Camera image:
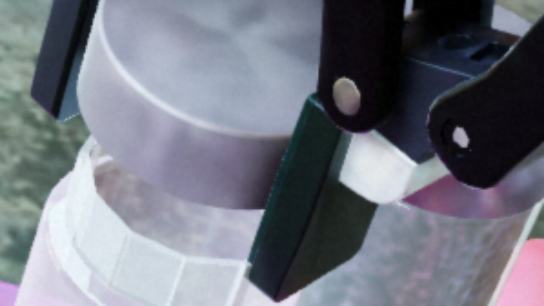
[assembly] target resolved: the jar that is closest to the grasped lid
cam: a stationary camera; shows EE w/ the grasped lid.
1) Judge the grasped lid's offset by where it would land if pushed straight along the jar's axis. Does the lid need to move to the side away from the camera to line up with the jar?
No
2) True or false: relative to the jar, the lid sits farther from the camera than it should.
True
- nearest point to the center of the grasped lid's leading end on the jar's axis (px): [211, 140]
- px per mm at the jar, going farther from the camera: 4.2
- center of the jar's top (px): [197, 181]
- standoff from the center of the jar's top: 8.5 mm
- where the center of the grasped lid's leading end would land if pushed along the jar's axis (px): [199, 154]
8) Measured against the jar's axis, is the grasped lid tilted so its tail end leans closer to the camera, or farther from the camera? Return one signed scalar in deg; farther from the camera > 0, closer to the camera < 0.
-1
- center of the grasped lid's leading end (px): [213, 113]
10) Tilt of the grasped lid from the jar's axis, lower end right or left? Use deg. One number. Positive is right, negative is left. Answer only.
1
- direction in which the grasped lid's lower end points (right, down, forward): [-0.24, 0.73, 0.64]
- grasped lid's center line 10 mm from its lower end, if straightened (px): [230, 64]
